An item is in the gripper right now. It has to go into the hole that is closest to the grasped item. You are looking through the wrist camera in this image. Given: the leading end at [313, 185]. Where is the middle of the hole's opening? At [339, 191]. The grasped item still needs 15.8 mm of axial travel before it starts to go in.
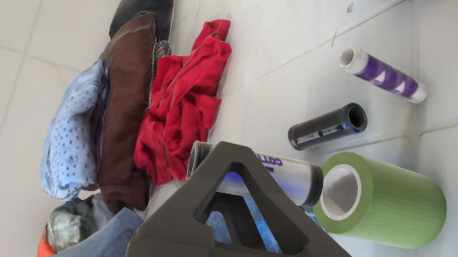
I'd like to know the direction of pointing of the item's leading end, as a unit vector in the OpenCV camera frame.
[0.96, 0.20, 0.21]
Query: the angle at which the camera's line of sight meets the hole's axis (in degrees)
47
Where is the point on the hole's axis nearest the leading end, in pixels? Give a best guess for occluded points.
[313, 185]
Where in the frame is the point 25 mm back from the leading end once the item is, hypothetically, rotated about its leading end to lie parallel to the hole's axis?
[268, 173]
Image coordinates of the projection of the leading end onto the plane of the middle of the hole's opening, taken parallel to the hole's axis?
[339, 192]
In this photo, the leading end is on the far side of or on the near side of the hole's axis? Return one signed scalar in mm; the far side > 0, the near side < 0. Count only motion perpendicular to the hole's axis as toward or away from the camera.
0.0
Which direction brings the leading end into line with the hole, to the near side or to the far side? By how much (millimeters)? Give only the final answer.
0.0 mm
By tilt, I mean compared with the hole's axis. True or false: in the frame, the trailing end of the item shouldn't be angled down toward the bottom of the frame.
True
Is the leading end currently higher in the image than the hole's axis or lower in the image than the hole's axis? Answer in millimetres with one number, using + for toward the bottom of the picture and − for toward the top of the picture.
+0.2
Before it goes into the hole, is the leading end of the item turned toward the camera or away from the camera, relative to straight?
toward
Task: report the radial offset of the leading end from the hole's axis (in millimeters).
0.2
